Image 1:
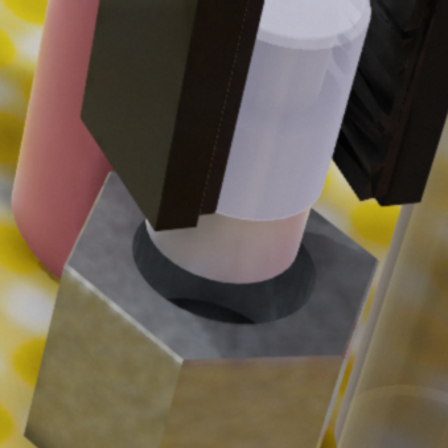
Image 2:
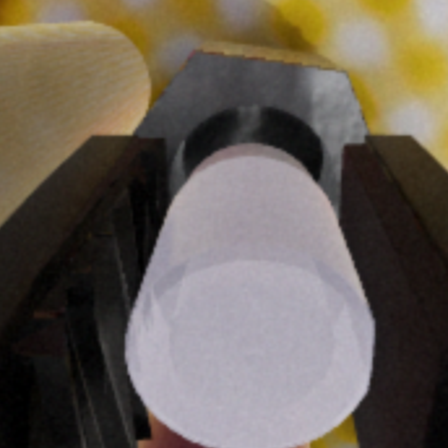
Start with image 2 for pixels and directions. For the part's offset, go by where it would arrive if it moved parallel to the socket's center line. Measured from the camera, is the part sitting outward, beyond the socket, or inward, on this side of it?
Outward
